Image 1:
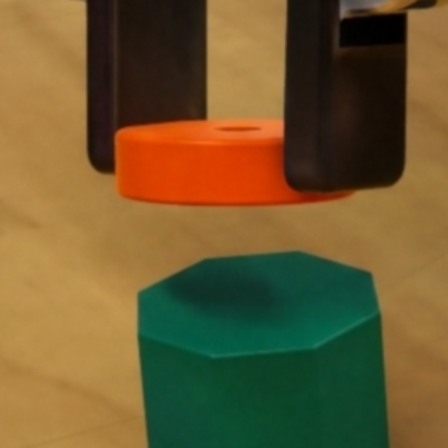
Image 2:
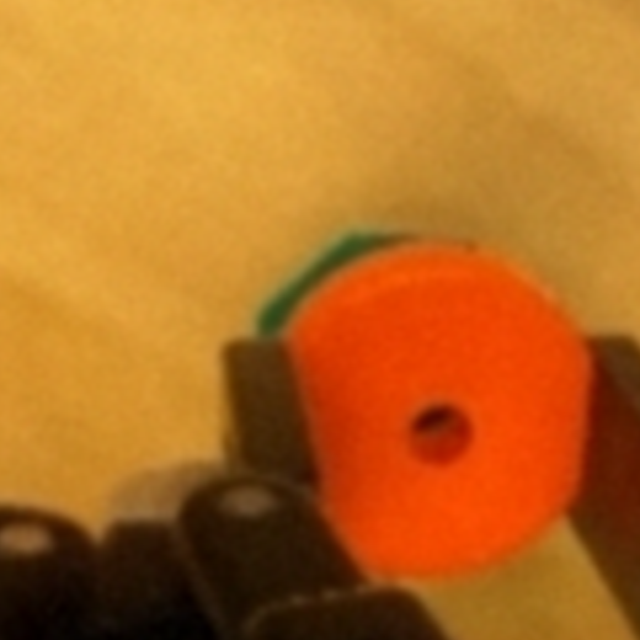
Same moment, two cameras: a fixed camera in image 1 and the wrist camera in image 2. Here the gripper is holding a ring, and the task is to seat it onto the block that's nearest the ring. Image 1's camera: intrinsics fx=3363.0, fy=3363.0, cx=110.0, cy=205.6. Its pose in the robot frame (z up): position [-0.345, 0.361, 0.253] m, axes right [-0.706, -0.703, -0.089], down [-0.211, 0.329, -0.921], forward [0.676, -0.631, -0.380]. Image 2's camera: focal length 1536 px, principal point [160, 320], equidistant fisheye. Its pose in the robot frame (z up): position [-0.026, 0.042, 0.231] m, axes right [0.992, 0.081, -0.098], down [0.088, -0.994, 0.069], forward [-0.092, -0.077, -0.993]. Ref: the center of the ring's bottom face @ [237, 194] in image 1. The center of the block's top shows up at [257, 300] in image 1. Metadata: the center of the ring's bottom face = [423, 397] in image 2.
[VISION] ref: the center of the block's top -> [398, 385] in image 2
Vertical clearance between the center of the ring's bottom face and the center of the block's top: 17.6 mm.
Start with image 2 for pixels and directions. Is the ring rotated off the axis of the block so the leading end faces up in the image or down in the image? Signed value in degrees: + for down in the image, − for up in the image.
-15
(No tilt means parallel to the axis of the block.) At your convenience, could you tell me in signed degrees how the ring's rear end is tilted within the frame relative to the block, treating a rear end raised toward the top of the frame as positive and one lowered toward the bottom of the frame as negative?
-15°
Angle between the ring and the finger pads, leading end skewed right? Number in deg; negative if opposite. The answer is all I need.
0
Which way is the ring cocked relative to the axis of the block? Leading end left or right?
Left
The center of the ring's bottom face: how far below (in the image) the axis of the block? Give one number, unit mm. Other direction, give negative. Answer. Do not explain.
-1
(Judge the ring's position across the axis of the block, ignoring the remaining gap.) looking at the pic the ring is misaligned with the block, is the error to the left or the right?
to the right
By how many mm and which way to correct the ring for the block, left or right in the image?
2 mm left
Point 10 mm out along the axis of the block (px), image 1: [252, 241]
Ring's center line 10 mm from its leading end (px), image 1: [236, 129]
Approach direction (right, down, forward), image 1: [0.09, 0.92, 0.38]
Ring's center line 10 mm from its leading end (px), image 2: [440, 432]
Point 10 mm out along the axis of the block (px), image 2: [403, 395]
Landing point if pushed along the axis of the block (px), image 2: [413, 381]
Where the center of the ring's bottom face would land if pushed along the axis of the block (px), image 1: [245, 299]
